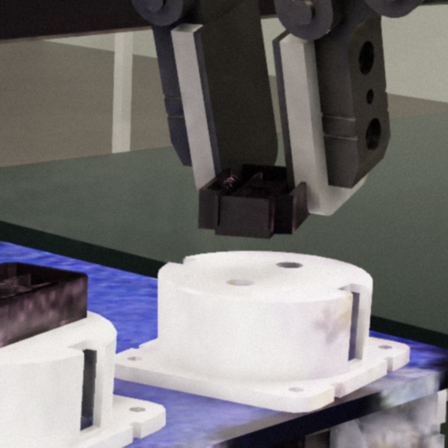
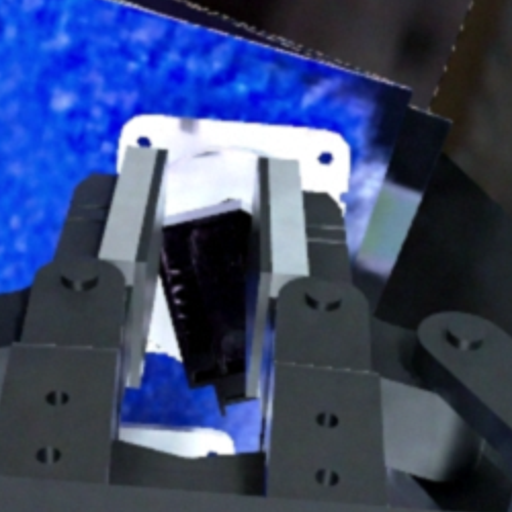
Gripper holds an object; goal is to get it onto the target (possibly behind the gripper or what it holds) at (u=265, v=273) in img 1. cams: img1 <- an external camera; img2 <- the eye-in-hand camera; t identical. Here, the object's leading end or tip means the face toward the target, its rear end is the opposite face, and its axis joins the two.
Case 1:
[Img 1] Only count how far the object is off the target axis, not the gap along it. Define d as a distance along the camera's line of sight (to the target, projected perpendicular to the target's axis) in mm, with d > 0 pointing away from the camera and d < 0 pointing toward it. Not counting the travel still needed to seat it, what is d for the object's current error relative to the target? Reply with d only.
-2.6
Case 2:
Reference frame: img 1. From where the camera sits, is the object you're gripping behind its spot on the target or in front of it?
In front
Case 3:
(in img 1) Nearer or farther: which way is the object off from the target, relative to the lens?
Nearer
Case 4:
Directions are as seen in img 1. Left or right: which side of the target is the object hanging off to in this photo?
left
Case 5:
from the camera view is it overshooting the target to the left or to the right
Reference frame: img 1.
to the left
